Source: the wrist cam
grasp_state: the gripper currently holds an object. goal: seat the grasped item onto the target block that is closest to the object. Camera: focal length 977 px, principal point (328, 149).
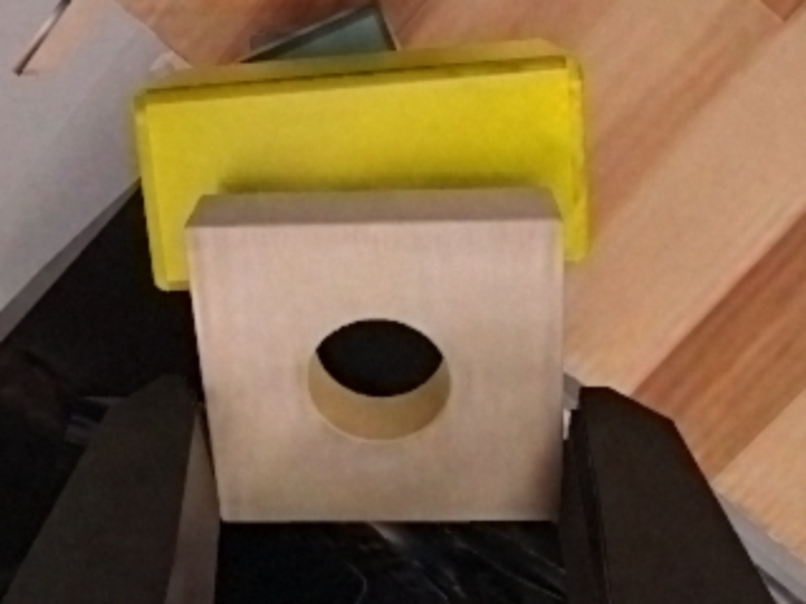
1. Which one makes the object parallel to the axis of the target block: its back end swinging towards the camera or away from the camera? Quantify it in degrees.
9° towards
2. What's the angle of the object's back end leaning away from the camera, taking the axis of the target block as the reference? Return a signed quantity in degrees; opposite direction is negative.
+9
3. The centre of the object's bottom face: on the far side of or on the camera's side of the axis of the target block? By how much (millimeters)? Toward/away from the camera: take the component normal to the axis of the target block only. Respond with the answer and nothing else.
19.6 mm to the far side
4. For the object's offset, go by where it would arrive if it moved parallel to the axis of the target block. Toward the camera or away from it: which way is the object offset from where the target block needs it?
Away
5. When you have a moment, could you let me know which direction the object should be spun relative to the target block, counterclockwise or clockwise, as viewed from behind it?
Counterclockwise
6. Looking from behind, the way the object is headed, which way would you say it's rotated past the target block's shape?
Clockwise.
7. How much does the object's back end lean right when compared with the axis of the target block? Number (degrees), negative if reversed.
0
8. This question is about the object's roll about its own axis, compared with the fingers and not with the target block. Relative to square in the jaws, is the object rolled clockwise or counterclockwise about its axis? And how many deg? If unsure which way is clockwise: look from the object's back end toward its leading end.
1° counterclockwise
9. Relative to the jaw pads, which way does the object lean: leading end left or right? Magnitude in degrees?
0°
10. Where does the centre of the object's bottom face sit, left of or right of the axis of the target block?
Right
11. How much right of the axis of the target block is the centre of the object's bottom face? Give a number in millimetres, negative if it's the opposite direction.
+4.2
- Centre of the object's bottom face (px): (382, 336)
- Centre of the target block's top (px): (360, 178)
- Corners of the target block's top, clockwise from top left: (127, 92), (582, 53), (592, 263), (154, 294)
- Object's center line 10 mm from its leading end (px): (380, 379)
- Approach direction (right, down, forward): [0.06, -0.18, 0.98]
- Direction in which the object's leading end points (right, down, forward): [0.07, -0.34, 0.94]
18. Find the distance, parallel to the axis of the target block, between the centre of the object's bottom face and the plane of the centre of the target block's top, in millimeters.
Unclear from nearly end-on: probably 4 to 18 mm. A look from the side would settle it.
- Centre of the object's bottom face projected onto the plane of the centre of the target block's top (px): (382, 320)
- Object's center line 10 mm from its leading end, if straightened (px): (381, 367)
